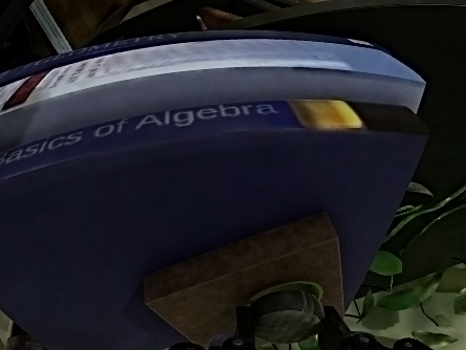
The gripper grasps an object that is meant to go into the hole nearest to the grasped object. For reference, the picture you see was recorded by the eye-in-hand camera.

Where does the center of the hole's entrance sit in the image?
(283, 303)
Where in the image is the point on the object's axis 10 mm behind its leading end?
(285, 322)
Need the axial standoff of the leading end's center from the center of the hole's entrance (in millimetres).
4.0
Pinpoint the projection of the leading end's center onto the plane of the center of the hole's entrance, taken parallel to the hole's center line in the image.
(282, 299)
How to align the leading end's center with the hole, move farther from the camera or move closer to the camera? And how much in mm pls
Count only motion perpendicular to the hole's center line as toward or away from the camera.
4.4 mm farther
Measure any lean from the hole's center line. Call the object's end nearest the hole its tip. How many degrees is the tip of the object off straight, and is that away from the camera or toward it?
7°, away from the camera
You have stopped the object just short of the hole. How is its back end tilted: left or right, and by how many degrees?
Left, 8°
